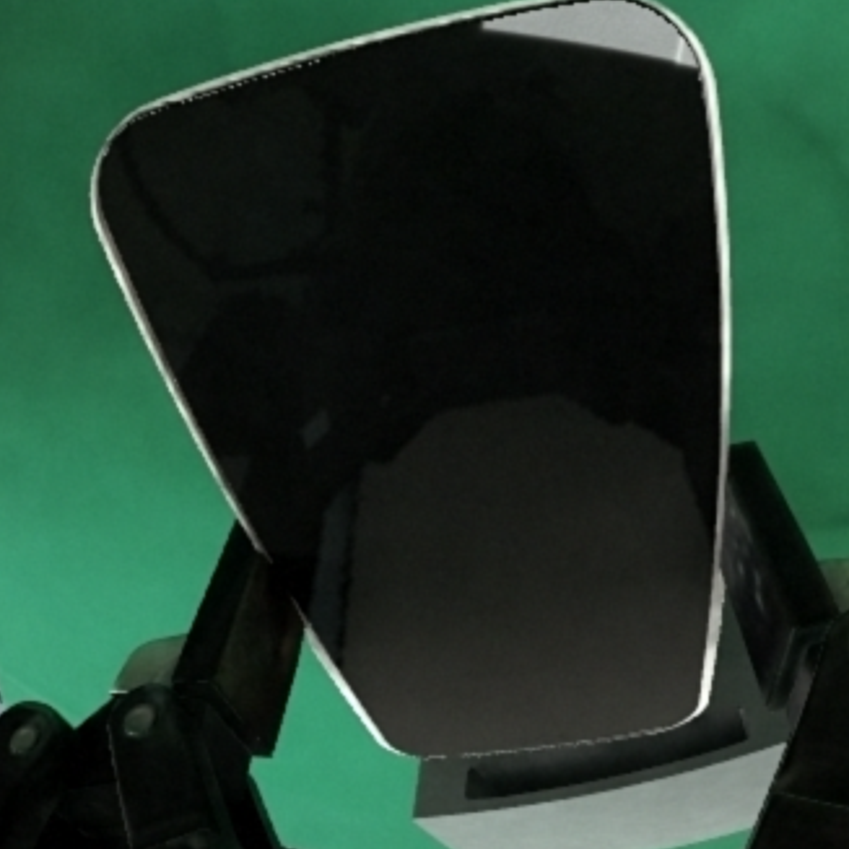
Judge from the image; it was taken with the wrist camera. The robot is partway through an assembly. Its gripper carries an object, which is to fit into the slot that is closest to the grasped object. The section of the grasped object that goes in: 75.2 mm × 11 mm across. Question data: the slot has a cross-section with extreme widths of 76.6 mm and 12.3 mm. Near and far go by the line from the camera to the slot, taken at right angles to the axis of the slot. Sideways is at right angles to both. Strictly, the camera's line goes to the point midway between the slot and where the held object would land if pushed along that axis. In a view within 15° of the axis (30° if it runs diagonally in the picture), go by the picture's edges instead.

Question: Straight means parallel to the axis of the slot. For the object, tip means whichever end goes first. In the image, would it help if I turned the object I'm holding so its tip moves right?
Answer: Yes
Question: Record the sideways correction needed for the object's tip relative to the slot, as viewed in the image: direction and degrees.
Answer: Right, 10°
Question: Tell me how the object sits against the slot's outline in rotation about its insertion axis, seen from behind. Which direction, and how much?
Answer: Counterclockwise, 2 degrees
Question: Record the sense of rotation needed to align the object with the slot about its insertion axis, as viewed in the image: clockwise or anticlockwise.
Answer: clockwise
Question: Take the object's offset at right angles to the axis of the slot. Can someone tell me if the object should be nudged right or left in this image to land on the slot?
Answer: It should be nudged right.
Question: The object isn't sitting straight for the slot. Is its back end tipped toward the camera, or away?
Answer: Toward
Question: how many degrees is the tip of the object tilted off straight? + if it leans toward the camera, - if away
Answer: -10°
